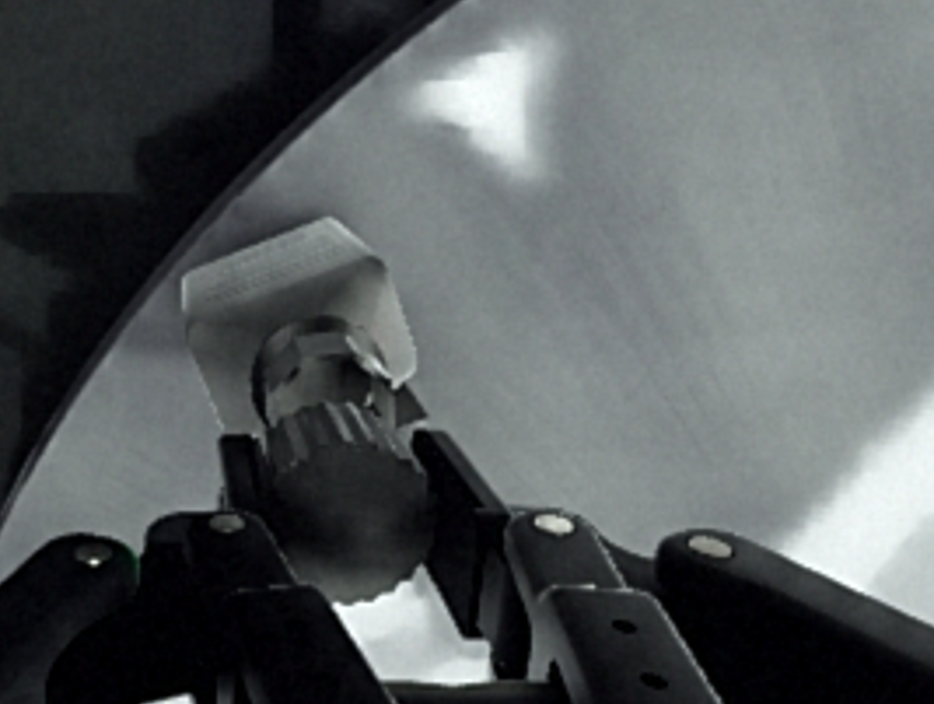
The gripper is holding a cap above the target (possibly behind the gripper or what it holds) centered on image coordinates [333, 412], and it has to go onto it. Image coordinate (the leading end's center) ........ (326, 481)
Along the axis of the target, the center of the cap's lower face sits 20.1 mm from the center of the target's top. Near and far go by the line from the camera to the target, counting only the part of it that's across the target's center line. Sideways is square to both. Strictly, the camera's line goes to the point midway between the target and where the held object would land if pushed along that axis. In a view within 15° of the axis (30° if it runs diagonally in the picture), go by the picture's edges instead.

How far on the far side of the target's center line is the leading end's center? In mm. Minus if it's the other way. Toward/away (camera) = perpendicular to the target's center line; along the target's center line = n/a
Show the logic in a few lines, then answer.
Leading end at (326, 481), target at (333, 412)
Gap along the axis ≈ 20.1 mm
Pushed straight on, it lands at (310, 440)
Its miss has a component of 16.8 px to the far side
Scale that way ≈ 4.32 px/mm
Offset = 16.8 / 4.32 = 3.9 mm
Final answer: 3.9
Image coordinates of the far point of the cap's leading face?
(358, 550)
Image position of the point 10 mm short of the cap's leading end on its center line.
(337, 504)
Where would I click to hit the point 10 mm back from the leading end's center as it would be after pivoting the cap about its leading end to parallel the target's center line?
(336, 505)
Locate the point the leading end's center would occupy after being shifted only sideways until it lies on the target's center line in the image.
(352, 450)
